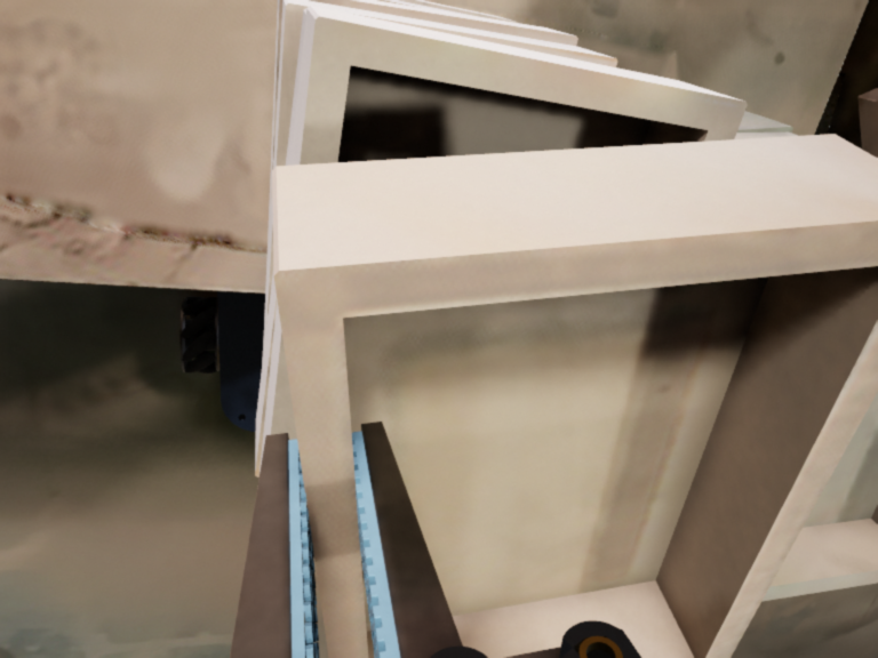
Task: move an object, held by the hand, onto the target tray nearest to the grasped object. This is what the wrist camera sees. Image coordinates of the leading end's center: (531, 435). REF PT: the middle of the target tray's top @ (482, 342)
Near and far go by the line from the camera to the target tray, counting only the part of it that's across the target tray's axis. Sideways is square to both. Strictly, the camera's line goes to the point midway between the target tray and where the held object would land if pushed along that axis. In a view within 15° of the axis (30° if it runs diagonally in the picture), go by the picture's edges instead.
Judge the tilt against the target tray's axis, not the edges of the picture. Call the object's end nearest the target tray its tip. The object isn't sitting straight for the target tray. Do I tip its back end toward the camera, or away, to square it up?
Toward
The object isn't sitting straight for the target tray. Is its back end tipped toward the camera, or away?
Away
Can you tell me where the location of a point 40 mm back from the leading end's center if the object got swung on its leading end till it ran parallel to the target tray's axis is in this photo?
(586, 534)
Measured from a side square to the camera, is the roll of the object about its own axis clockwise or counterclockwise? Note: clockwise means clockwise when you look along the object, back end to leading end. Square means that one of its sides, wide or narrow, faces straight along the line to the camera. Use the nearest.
clockwise
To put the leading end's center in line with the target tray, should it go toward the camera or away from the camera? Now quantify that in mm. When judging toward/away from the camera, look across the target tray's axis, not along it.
toward, 11.9 mm
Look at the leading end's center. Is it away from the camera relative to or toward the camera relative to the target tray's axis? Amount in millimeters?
away, 11.9 mm
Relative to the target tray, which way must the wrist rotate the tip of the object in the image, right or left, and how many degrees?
Left, 4.6 degrees
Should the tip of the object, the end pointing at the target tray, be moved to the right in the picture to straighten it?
No
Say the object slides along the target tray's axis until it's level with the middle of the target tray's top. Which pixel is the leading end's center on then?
(494, 368)
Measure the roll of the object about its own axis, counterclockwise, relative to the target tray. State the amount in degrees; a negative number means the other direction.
11.9
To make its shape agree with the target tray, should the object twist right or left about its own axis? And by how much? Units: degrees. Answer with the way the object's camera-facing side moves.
right, 11.9 deg
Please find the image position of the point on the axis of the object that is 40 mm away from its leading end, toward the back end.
(580, 550)
